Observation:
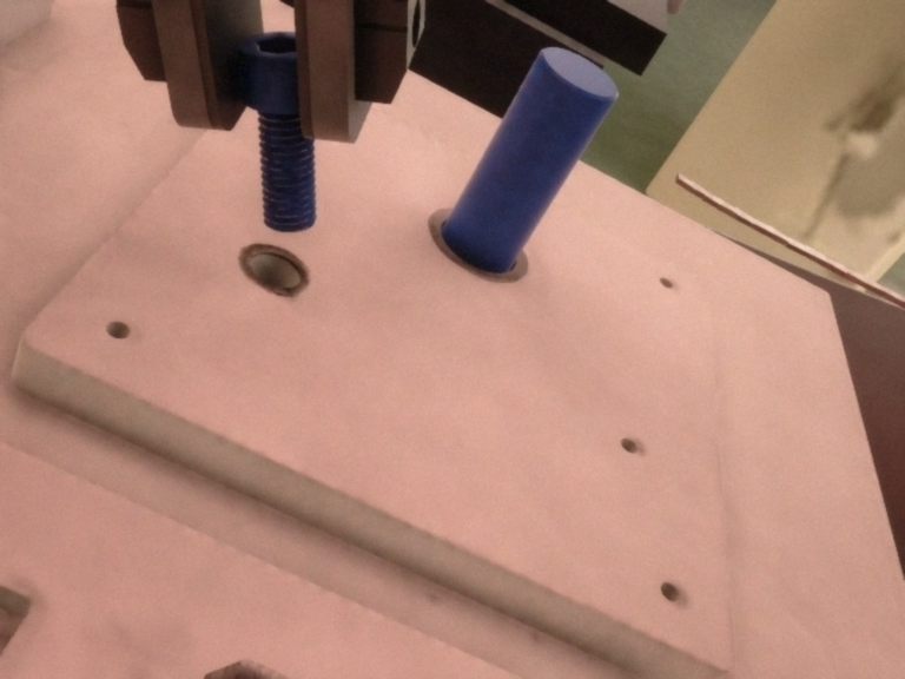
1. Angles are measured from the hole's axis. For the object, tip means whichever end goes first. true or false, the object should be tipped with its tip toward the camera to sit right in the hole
false
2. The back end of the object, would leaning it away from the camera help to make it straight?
No
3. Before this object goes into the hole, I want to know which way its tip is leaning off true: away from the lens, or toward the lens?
Toward the lens
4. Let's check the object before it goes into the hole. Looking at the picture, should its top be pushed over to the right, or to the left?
Right
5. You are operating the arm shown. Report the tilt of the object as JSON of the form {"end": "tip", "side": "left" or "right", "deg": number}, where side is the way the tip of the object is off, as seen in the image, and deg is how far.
{"end": "tip", "side": "right", "deg": 23}
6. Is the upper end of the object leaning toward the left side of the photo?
Yes
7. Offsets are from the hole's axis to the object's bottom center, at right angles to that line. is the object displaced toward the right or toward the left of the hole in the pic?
toward the left
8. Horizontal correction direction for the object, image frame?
right
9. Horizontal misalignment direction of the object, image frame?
left
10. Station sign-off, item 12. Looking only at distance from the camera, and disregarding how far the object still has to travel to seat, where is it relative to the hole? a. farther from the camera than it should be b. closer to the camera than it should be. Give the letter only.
b
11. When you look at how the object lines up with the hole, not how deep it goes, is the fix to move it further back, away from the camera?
Yes
